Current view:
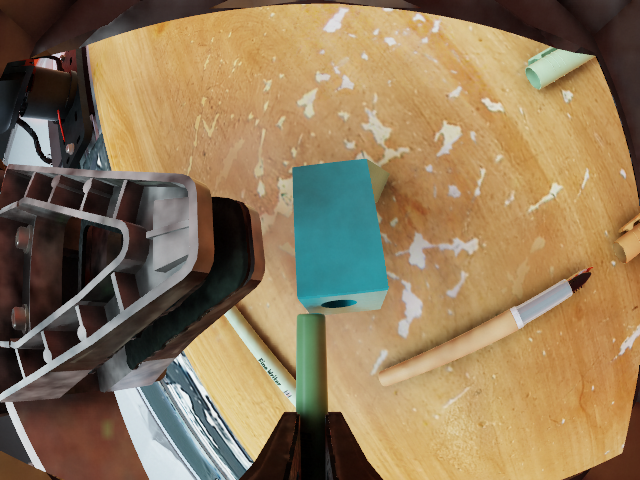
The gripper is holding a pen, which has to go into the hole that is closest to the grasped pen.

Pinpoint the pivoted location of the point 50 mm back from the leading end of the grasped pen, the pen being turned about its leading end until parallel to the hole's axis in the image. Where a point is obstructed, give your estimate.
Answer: [322, 465]

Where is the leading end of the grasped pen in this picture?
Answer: [311, 313]

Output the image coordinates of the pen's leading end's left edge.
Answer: [296, 313]

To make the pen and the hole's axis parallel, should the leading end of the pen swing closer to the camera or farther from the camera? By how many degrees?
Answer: farther, 8.8°

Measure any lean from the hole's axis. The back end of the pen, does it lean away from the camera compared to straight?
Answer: Yes

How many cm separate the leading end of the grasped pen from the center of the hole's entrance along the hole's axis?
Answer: 0.2 cm

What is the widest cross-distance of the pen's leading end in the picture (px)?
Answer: 29 px

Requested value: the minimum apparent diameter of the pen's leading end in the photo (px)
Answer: 1 px

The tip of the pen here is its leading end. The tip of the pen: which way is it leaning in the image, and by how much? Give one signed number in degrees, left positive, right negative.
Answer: -3.7°

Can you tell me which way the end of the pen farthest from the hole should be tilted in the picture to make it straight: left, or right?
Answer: Right

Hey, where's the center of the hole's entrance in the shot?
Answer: [338, 304]

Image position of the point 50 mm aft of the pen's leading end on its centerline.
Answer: [312, 457]

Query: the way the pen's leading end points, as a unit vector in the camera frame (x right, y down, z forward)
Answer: [-0.01, -0.96, 0.27]

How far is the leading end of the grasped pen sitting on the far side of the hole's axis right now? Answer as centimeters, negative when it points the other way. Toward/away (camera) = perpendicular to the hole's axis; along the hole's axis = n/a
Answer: 0.2

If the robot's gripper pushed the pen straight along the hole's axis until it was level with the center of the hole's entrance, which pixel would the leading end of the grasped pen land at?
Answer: [310, 307]

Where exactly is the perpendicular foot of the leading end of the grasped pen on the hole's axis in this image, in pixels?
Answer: [339, 310]

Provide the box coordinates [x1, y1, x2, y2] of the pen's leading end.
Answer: [296, 313, 325, 314]

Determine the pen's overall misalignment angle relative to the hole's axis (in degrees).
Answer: 9.6°

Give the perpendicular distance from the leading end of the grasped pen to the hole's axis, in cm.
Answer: 0.9 cm
